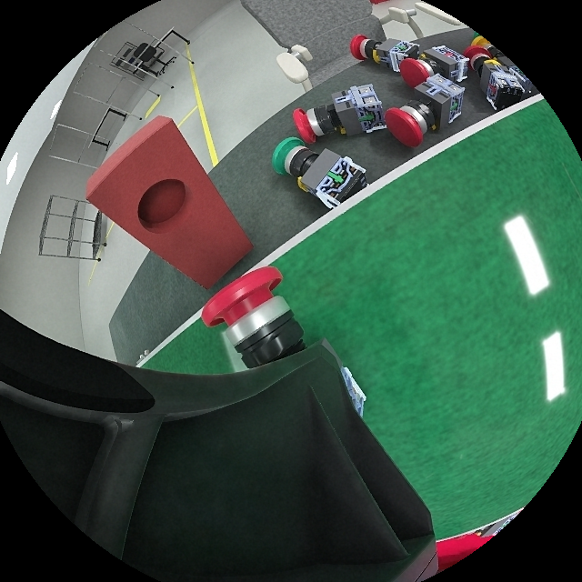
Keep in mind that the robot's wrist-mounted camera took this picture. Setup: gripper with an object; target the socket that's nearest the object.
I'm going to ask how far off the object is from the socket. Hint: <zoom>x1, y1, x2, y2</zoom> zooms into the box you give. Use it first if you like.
<zoom>100, 90, 380, 370</zoom>
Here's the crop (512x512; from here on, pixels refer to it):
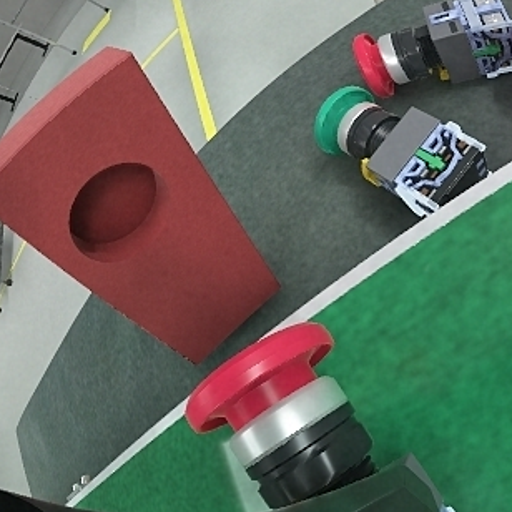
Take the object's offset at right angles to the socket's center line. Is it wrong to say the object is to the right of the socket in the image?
No
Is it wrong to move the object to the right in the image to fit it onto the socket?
Yes
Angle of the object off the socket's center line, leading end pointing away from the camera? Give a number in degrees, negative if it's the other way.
-19
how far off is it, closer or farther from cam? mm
farther, 1.8 mm
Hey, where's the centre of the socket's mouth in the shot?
(121, 214)
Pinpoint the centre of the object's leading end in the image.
(248, 361)
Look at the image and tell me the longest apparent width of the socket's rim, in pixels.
111 px
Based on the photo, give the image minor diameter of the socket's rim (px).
89 px
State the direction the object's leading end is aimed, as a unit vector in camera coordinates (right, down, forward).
[-0.56, -0.82, 0.07]
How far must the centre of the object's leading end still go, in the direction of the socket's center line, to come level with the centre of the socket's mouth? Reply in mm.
83.7 mm
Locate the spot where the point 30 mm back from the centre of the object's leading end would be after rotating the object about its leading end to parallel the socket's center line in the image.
(330, 455)
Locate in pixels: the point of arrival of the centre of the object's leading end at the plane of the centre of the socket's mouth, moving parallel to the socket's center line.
(130, 212)
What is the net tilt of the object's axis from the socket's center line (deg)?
20 deg
